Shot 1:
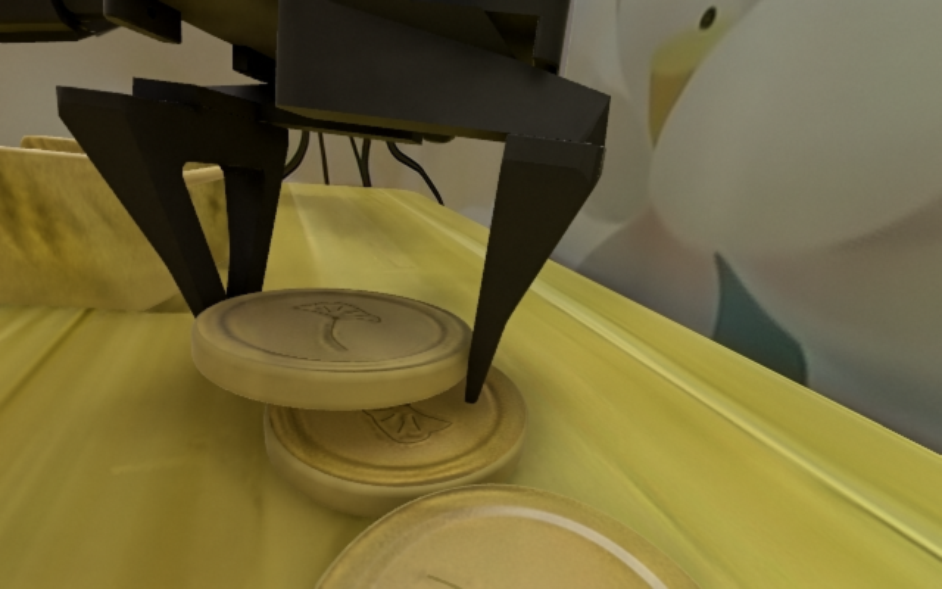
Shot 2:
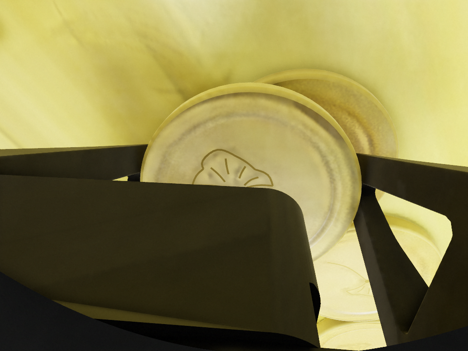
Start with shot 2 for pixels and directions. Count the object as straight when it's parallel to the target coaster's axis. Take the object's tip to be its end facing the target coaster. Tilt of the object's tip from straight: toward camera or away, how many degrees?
Away, 6.3°
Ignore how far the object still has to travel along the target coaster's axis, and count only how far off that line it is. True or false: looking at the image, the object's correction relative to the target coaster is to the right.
True
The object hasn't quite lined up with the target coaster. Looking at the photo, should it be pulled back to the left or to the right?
It should be pulled back to the right.
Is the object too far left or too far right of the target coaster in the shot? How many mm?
Left, 20 mm
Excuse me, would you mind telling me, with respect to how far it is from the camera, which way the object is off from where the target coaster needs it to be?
Too near the camera
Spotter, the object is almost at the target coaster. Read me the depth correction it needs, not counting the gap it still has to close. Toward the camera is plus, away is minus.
-2 mm
